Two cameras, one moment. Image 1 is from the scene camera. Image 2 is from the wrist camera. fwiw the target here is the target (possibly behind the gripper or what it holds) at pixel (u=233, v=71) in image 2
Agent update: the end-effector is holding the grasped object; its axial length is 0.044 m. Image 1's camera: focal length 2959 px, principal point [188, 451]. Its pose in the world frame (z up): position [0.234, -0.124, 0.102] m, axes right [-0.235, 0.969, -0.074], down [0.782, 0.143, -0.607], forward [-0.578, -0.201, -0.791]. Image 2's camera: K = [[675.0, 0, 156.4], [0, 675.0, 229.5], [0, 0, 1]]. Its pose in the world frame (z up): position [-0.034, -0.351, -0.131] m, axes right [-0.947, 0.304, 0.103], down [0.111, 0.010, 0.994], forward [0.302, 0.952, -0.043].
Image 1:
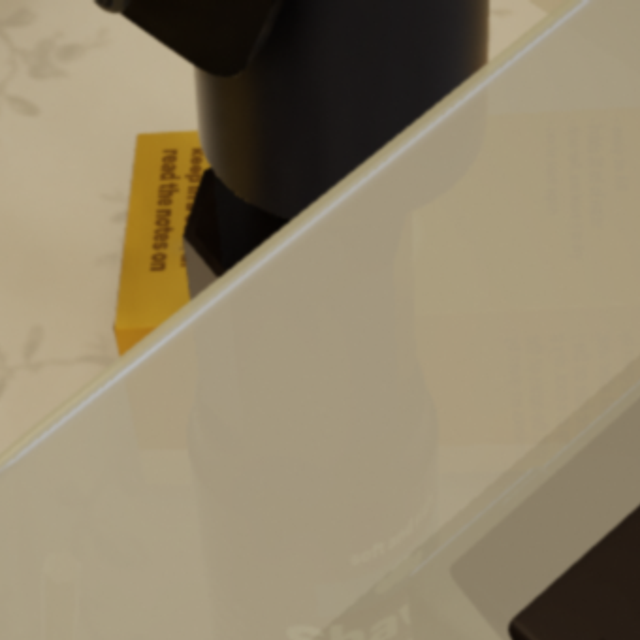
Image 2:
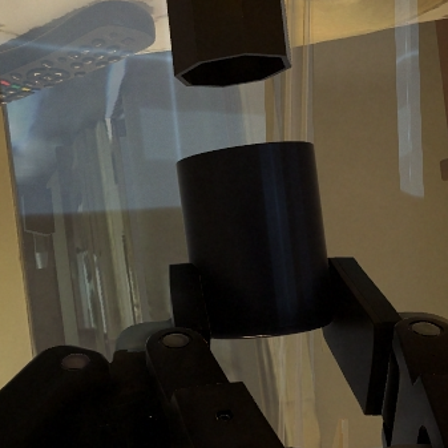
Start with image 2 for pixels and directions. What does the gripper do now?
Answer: Move the grasped object 6.8 mm toward the viewer. Then slide it straight on.
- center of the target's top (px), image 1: [296, 216]
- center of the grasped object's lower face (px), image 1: [341, 119]
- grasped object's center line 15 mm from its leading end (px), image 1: [339, 28]
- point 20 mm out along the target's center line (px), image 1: [288, 104]
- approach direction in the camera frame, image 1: [0.07, 0.61, 0.79]
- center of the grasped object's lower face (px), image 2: [243, 154]
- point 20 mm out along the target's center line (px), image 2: [242, 153]
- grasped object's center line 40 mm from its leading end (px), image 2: [263, 313]
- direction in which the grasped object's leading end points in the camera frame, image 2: [-0.12, -0.99, 0.03]
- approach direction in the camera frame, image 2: [-0.10, -0.99, 0.04]
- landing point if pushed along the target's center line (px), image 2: [235, 78]
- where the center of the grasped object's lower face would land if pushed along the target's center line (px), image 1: [347, 228]
